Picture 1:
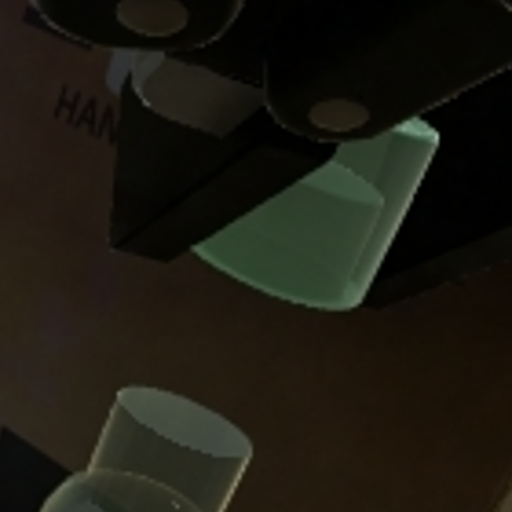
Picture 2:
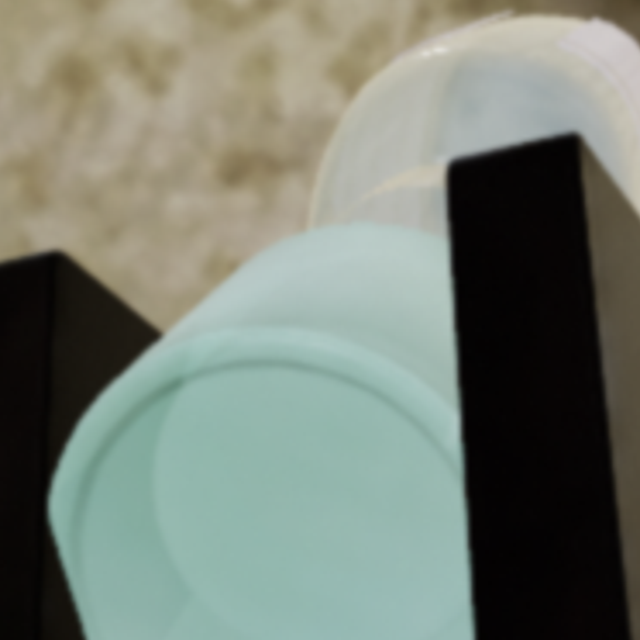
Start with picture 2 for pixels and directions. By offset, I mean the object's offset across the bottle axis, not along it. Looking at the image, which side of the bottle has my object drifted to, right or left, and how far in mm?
Right, 1.0 mm
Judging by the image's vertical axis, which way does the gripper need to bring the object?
Up
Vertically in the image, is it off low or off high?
Low
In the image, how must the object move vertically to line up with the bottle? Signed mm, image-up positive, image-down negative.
+1.4 mm
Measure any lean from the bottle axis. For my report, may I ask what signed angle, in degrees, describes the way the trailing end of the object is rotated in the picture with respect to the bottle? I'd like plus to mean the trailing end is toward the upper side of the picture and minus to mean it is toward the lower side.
-7°
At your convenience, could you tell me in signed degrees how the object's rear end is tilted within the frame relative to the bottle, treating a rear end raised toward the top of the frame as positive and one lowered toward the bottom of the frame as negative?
-7°
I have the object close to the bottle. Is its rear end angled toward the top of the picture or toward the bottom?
Bottom
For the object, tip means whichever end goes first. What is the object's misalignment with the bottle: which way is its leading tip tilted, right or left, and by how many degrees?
Right, 3 degrees
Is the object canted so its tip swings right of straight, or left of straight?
Right
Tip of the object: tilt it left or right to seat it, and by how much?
Left by 3°
